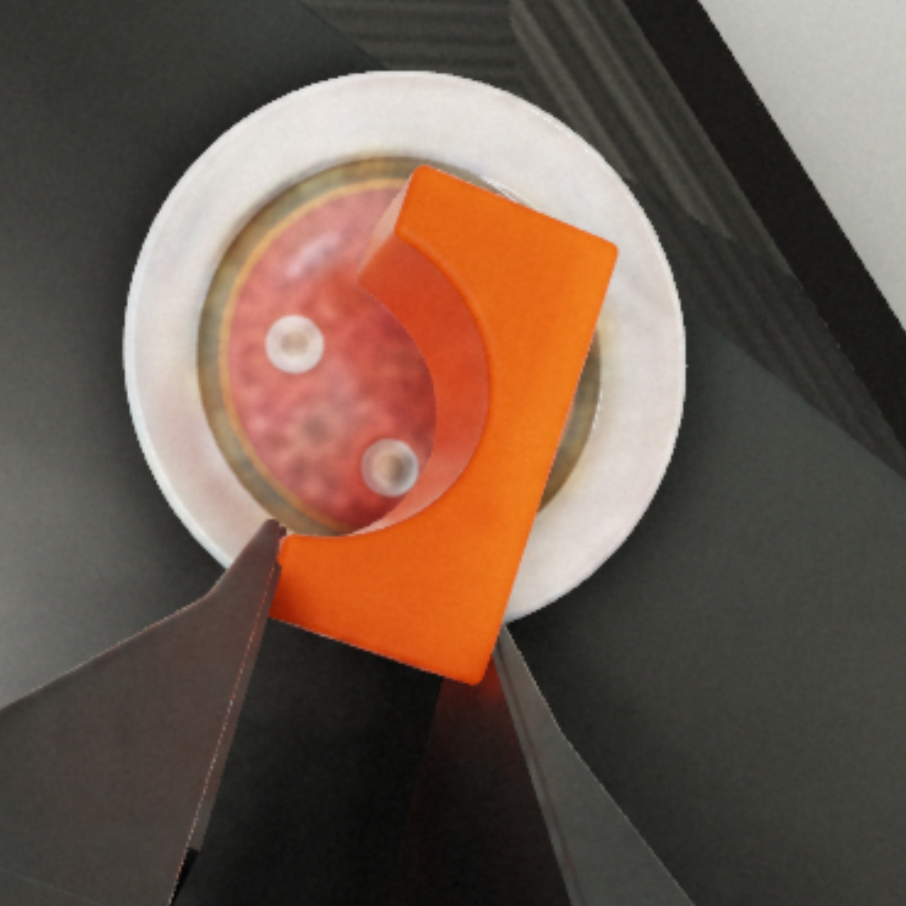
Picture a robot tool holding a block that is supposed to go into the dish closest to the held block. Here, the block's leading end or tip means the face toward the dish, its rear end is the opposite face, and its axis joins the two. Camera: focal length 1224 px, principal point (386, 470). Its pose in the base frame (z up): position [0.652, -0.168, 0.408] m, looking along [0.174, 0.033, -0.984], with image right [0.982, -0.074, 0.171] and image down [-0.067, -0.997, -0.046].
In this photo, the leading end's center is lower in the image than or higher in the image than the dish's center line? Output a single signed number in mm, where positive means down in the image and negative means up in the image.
14.2

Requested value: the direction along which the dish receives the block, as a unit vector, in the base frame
[0.00, 0.00, -1.00]

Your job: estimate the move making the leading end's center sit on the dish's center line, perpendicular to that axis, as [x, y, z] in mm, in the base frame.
[4.2, 13.9, 0.0]

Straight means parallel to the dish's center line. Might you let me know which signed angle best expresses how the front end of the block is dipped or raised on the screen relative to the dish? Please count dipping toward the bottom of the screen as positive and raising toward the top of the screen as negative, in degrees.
+2°

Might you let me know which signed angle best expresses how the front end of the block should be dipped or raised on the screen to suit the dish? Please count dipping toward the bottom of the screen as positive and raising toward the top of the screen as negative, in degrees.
-2°

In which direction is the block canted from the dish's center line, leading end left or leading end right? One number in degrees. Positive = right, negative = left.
-2

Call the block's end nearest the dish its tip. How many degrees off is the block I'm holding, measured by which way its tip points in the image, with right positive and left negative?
-2°

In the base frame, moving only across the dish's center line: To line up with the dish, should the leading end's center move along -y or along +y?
+y

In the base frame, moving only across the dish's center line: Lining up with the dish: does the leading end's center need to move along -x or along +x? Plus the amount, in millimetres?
+x, 4.2 mm
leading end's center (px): (400, 445)
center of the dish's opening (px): (417, 352)
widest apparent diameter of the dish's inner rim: 547 px
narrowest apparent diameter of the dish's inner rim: 528 px
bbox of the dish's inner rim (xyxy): [138, 85, 674, 625]
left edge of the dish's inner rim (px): (136, 345)
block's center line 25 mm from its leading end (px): (442, 424)
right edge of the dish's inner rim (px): (677, 359)
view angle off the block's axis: 14°
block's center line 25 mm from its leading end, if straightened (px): (435, 432)
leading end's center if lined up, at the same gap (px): (420, 350)
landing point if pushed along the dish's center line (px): (397, 446)
